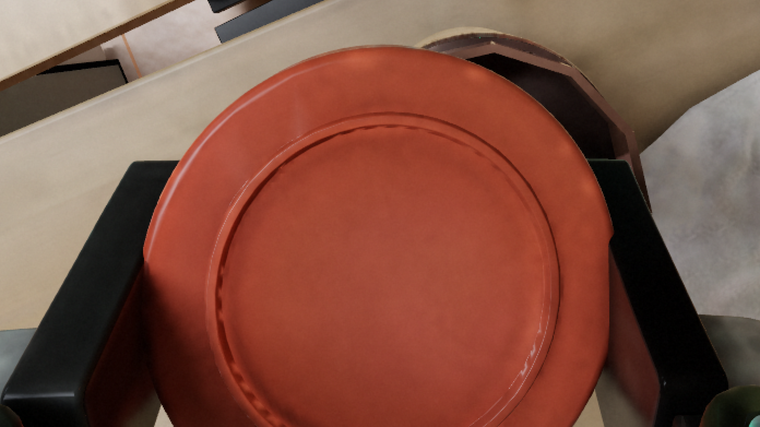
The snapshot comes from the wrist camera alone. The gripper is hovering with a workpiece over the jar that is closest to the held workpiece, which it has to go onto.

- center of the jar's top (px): (488, 206)
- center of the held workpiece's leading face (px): (381, 251)
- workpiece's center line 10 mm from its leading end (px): (382, 271)
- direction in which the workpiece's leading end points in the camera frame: [-0.09, 0.05, 0.99]
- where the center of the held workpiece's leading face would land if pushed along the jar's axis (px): (390, 223)
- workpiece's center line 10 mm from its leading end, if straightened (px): (372, 276)

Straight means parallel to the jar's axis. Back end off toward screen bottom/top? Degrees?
Toward screen top, 4°

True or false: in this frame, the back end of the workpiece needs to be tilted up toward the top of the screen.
False

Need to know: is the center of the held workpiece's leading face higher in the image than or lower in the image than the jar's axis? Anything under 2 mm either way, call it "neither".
lower

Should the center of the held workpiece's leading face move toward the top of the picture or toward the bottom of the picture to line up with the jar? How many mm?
2.8 mm up

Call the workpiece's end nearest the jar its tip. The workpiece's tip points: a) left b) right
a

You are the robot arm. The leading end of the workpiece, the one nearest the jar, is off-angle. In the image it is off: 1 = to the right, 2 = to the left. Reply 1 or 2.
2
